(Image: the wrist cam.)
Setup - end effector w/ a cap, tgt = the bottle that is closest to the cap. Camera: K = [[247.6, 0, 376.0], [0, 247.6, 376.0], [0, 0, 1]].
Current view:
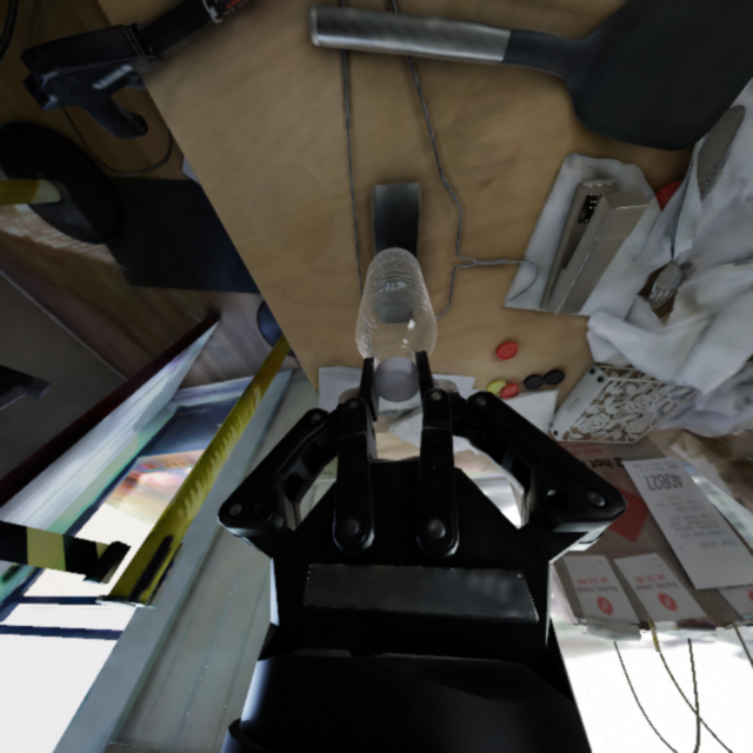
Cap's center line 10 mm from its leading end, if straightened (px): (397, 385)
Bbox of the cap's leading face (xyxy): [374, 356, 419, 390]
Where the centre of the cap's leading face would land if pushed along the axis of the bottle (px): (396, 365)
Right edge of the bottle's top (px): (417, 362)
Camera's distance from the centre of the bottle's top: 16.4 cm
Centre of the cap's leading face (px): (396, 374)
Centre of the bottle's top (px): (396, 363)
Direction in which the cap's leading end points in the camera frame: [0.05, -0.65, 0.76]
